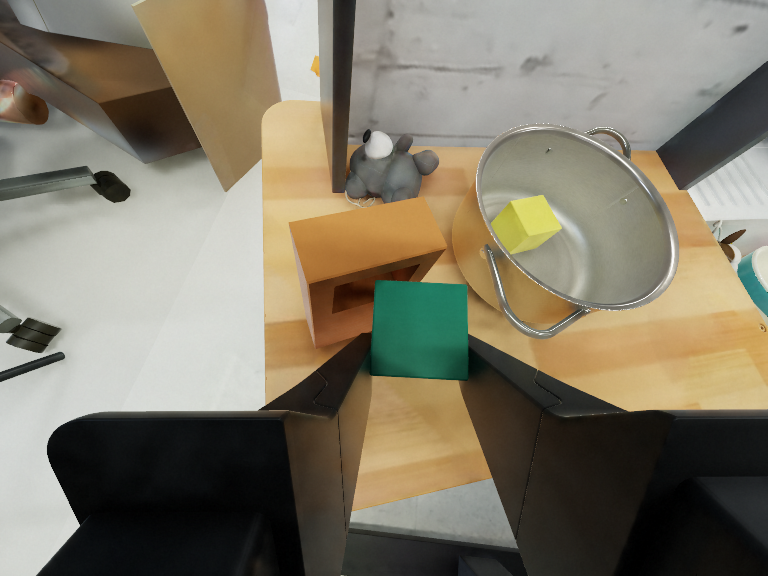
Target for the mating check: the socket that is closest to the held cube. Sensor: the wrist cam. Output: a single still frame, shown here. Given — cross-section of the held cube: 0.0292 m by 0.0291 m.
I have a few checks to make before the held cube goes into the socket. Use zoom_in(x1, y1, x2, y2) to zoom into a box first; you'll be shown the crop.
zoom_in(240, 140, 510, 410)
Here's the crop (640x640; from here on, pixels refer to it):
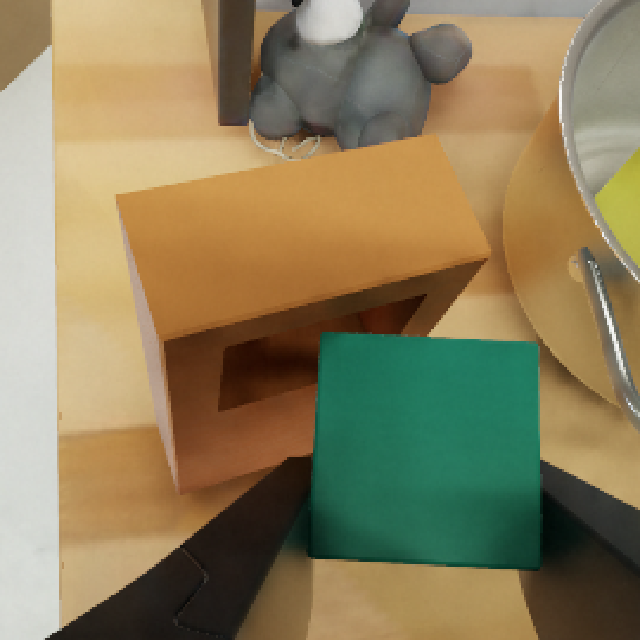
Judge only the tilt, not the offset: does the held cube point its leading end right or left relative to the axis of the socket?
Right
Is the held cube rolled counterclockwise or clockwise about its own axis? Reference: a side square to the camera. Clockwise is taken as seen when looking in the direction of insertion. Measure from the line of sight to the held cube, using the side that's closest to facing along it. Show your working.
Across its leading end, its midline runs from (323, 355) to (514, 364)
Square to the camera, that would run from (324, 357) to (516, 362)
So it's rolled about 5° clockwise
Answer: Clockwise
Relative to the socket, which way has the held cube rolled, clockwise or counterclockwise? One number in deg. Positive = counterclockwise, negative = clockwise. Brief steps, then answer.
Across its leading end, its midline runs from (323, 355) to (514, 364)
Matched to the socket, that would run from (325, 350) to (507, 368)
So it's rolled about 12° counterclockwise
Answer: 12
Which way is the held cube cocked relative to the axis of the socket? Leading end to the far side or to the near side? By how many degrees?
1° to the near side
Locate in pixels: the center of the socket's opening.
(314, 357)
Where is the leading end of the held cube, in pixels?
(418, 359)
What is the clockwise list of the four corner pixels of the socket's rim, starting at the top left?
(224, 347), (428, 293), (378, 365), (217, 412)
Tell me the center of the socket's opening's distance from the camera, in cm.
11.3 cm
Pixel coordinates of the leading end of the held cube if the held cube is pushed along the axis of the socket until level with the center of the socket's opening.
(401, 319)
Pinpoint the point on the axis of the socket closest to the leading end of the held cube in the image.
(329, 398)
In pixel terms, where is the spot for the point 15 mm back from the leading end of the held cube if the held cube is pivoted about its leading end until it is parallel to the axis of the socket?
(457, 451)
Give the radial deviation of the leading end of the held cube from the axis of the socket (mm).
15.2
